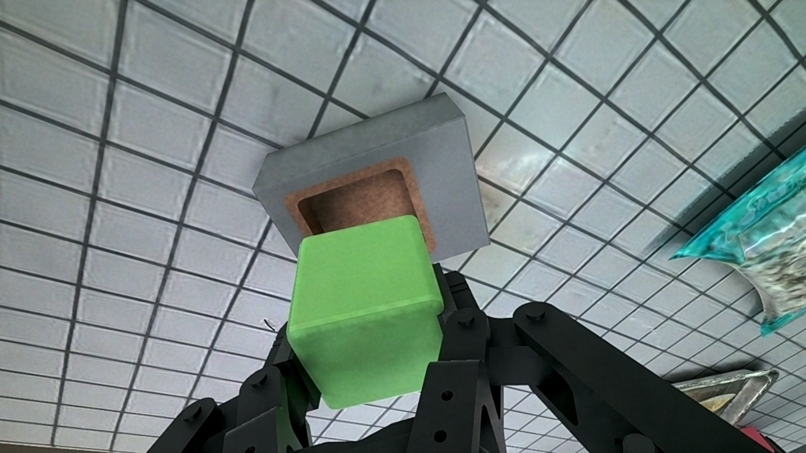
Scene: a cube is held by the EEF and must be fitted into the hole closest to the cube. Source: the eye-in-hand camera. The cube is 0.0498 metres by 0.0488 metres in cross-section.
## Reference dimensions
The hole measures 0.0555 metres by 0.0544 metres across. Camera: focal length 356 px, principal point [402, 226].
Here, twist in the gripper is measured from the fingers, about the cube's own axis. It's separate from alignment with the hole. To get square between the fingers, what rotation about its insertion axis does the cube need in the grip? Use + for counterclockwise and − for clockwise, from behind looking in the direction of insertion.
5.7°

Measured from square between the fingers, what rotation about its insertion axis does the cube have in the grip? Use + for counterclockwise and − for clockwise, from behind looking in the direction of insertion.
-5.7°

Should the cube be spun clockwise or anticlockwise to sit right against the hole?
anticlockwise

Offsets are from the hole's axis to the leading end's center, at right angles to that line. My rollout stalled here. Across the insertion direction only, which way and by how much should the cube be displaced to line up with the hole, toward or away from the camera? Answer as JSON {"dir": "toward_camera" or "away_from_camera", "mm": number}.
{"dir": "away_from_camera", "mm": 2.5}

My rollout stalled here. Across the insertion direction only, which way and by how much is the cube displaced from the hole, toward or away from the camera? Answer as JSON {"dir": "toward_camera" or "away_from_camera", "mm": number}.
{"dir": "toward_camera", "mm": 2.5}
